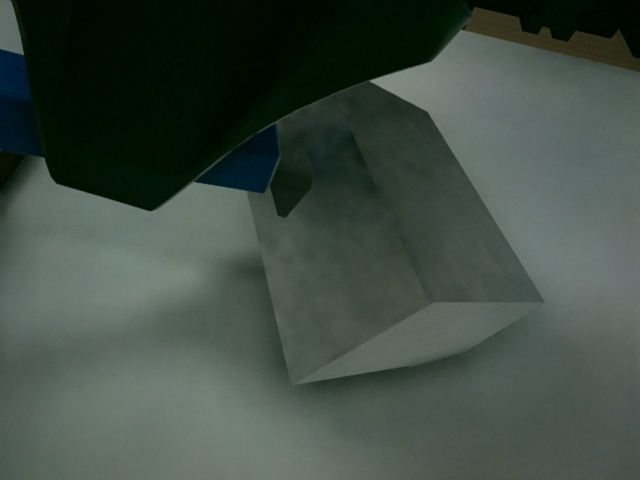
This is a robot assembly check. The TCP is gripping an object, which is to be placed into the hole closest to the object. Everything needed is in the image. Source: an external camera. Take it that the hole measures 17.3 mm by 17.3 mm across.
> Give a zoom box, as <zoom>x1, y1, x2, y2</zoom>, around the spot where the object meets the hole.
<zoom>150, 50, 370, 270</zoom>
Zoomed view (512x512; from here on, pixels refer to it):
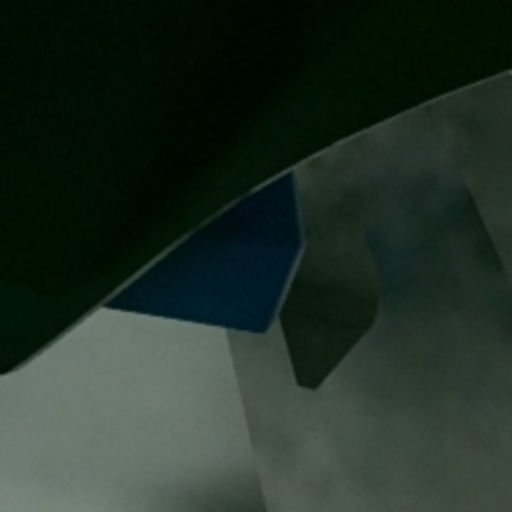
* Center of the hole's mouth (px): (324, 296)
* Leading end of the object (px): (287, 250)
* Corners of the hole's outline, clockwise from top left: (346, 184), (389, 305), (302, 405), (271, 288)
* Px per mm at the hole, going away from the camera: 4.8
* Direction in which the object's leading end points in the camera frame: [0.91, 0.11, 0.39]
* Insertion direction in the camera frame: [0.78, 0.10, 0.62]
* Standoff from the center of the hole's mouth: 3.3 mm
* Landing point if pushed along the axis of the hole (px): (312, 257)
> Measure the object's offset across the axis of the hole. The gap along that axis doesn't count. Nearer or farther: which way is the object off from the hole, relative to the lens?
Farther
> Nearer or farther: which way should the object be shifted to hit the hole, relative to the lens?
Nearer
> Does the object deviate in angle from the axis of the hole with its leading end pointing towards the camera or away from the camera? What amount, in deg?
Towards, 15°
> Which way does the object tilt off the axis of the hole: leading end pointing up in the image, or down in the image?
Up
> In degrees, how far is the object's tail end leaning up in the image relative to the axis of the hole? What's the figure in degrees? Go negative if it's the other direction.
-4
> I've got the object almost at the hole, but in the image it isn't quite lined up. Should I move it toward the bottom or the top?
bottom
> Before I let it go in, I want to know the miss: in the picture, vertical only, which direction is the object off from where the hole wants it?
Up
